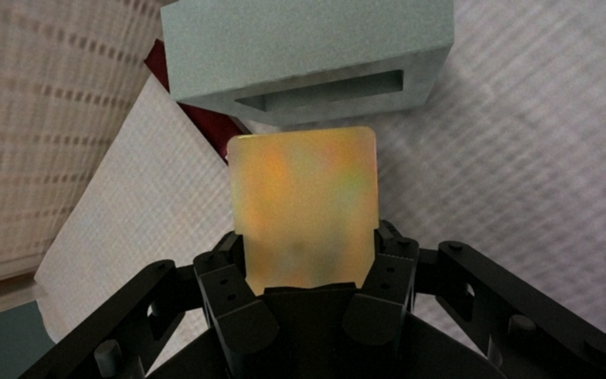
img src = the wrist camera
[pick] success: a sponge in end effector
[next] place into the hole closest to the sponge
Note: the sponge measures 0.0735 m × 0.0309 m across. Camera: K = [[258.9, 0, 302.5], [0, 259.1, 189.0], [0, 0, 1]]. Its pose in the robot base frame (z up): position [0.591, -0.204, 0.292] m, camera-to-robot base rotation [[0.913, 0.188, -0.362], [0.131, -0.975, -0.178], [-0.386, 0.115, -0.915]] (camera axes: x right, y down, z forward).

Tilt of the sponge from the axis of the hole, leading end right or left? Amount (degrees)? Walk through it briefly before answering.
Leading end at [301, 133]
50 mm back along its center line: [307, 224]
If it were straight, that would be at [307, 224]
The difference has a component of 0.5 px left
At about 1.79 px/mm, that's 0.5 / 1.79 = 0.3 mm
Its tail end leans asin(0.3 / 50) = 0° that way
=> 0 deg
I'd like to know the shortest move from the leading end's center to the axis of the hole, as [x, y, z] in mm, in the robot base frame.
[12.7, 2.8, 4.9]
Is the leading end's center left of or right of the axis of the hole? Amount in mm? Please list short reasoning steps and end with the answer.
Leading end at [301, 133], hole at [318, 95]
Gap along the axis ≈ 16.7 mm
Pushed straight in, it lands at [298, 101]
Its miss has a component of 20.4 px left
Scale that way ≈ 1.95 px/mm
Offset = 20.4 / 1.95 = 10.5 mm
=> 10.5 mm left
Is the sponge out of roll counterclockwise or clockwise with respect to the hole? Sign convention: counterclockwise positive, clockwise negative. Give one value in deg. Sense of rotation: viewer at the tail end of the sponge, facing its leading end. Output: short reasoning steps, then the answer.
Across its leading end, its midline runs from [234, 138] to [370, 128]
Matched to the hole, that would run from [242, 139] to [371, 126]
So it's rolled about 16° clockwise
=> -16
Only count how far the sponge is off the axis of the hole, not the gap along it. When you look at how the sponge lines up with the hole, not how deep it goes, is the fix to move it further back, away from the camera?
No
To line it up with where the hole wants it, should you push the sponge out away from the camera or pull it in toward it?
Pull in
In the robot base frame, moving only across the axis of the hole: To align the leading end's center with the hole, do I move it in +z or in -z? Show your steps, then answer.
Move right ≈ 10.5 mm, along [0.91, 0.20, -0.35]
Move away from the camera ≈ -9.1 mm, along [-0.34, -0.08, -0.94]
z: 10.5 × -0.35 + -9.1 × -0.94 = 4.9 mm
=> +z
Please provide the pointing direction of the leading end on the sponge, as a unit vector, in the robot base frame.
[-0.21, 0.98, 0.01]
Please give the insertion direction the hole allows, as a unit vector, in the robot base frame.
[-0.22, 0.98, 0.00]
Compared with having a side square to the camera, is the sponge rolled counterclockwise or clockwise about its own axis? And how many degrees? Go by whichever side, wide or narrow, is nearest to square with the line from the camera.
4 deg counterclockwise
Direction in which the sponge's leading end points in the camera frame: [-0.07, -0.99, -0.11]
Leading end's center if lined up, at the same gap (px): [321, 129]
